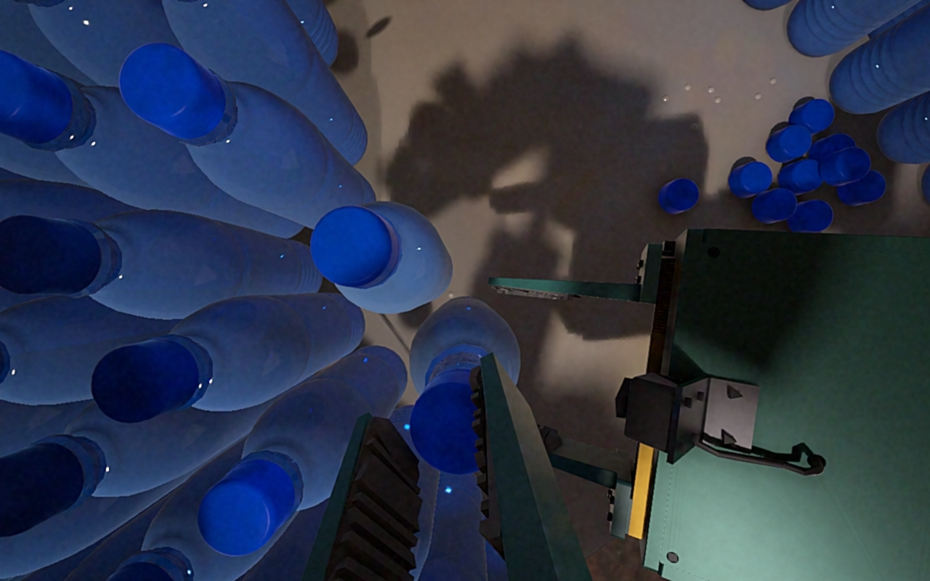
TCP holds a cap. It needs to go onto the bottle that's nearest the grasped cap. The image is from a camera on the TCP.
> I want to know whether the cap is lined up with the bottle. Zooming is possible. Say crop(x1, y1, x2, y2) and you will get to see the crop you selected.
crop(380, 310, 520, 450)
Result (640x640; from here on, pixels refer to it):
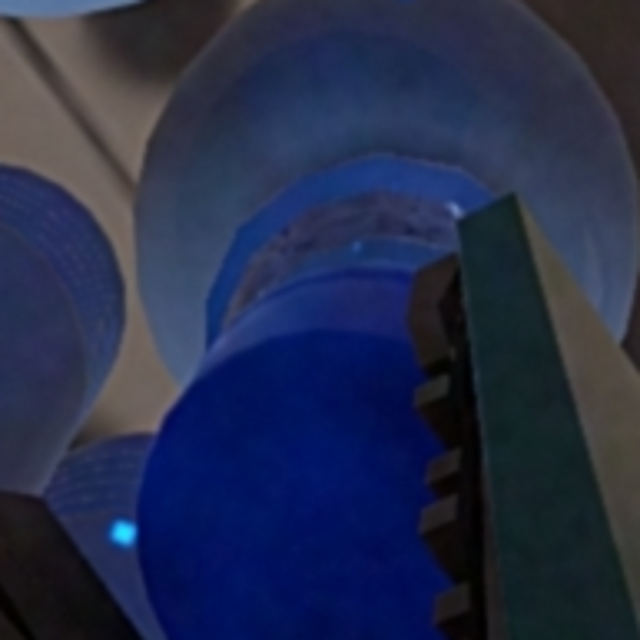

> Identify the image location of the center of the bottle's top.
(384,397)

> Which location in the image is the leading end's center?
(377,461)

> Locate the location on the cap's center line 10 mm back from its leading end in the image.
(348,527)

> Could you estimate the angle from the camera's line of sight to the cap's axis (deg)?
27°

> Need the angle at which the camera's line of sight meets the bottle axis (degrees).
18°

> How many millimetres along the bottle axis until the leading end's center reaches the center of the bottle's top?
6 mm

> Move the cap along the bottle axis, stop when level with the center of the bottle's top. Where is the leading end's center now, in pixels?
(377,435)

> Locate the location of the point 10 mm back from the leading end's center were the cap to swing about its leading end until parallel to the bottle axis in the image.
(375,516)

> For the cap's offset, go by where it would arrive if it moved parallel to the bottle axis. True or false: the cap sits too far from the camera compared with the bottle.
True

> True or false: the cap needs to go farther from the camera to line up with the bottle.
False

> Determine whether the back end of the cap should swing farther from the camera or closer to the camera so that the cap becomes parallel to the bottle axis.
closer

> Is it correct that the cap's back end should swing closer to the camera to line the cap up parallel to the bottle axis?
yes

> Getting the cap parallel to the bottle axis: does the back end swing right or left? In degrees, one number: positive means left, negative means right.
-10

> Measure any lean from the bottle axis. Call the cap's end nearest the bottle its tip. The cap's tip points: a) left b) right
b
